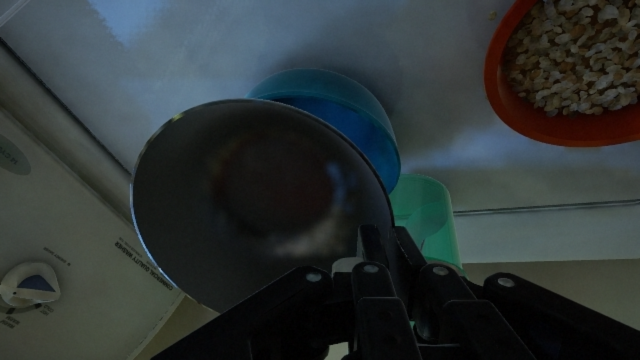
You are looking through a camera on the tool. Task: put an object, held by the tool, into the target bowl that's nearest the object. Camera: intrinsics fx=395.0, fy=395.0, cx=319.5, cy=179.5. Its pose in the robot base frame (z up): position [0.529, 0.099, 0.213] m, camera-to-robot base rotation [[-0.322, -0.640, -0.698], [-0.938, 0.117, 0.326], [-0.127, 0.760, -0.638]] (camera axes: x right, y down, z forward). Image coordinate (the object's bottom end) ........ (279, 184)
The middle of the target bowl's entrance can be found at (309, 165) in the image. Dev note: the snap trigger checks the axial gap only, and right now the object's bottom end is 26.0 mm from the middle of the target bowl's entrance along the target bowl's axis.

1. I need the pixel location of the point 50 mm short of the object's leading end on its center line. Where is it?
(256, 231)
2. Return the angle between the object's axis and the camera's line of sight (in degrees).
28 degrees
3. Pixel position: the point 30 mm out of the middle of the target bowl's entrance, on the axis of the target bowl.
(302, 204)
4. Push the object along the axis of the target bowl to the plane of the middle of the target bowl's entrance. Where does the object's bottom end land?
(287, 151)
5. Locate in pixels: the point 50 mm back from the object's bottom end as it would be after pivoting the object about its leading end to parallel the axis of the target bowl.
(258, 264)
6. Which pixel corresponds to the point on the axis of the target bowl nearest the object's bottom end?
(303, 199)
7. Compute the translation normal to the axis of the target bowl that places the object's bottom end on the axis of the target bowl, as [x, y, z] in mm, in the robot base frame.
[-15.0, -9.0, 0.0]
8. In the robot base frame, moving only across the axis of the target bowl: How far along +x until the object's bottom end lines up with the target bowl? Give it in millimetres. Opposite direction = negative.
-15
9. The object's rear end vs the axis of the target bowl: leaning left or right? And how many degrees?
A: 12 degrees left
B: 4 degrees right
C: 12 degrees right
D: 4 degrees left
D
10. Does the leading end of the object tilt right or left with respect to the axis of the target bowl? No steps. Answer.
Right
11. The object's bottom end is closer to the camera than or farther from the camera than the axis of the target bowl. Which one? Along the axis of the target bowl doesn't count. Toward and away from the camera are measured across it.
Closer
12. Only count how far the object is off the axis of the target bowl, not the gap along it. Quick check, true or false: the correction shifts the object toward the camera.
False
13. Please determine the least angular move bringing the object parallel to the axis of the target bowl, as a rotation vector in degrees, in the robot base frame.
[-9, -24, 0]
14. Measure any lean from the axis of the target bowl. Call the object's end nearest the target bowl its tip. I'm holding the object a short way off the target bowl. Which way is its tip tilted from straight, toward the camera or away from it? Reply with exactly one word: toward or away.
away
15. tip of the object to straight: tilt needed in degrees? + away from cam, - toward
-25°
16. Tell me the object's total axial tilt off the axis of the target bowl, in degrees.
26 degrees
